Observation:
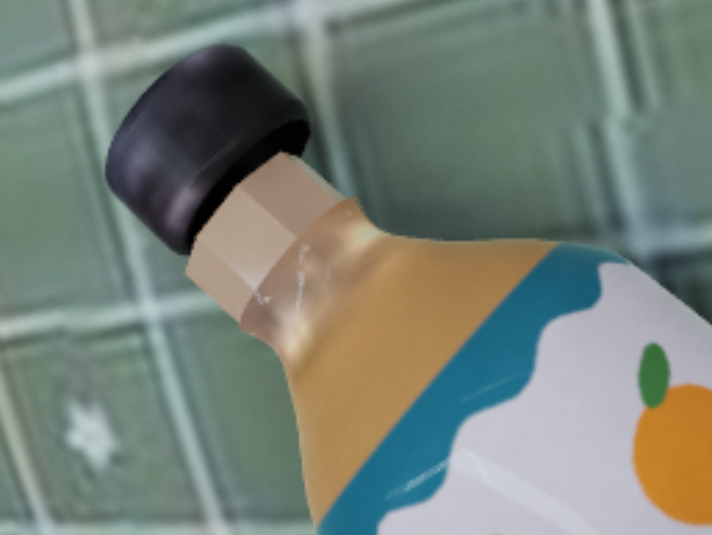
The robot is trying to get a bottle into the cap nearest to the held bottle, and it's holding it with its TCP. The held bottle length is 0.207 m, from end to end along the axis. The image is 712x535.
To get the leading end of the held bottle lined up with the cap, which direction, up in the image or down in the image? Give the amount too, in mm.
Up, 3.7 mm
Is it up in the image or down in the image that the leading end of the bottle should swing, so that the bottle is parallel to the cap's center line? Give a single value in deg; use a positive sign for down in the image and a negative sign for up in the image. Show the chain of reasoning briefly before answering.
Leading end at (241, 213)
50 mm back along its center line: (497, 436)
If it were straight, that would be at (493, 440)
The difference has a component of 5.1 px up in the image
At about 6.91 px/mm, that's 5.1 / 6.91 = 0.7 mm
Its tail end leans asin(0.7 / 50) = 1° that way, so its leading end points down in the image
=> -1
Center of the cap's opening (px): (248, 186)
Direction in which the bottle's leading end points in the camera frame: [-0.77, -0.64, 0.05]
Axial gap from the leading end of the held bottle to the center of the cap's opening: 2.1 mm
